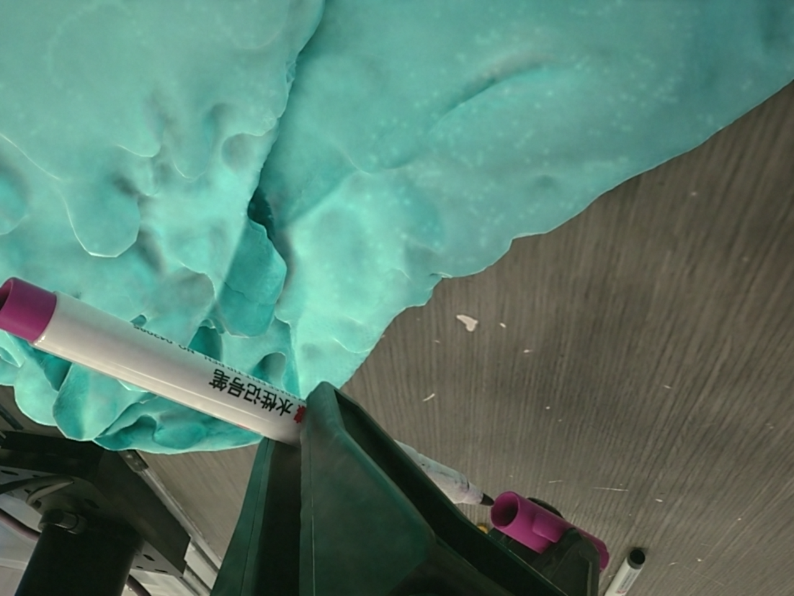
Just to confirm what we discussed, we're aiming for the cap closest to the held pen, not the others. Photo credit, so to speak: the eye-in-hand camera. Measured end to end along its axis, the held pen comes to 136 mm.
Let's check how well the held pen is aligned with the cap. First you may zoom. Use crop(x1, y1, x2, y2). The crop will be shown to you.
crop(430, 440, 550, 560)
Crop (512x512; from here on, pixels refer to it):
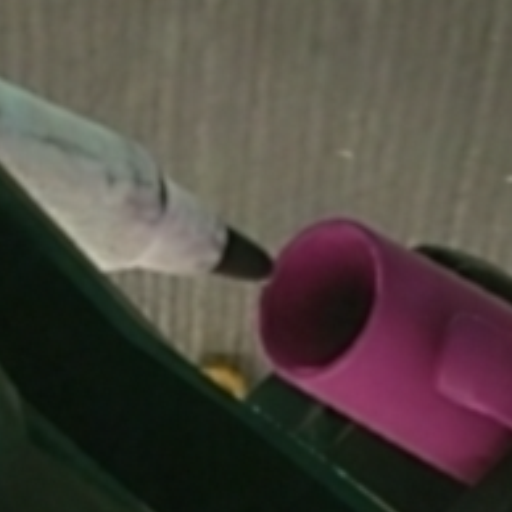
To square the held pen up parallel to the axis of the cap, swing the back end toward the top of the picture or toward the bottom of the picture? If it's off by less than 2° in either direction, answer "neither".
up
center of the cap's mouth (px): (318, 297)
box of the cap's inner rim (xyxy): [264, 228, 375, 365]
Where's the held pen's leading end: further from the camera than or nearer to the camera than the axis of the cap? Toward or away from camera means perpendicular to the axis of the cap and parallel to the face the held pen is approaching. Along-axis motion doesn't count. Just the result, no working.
further
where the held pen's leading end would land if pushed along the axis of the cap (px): (283, 279)
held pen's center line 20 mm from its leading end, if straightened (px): (55, 148)
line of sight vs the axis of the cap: 46°
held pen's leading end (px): (269, 270)
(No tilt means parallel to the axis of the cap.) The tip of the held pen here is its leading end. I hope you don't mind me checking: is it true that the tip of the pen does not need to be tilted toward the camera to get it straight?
No
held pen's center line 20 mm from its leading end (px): (72, 188)
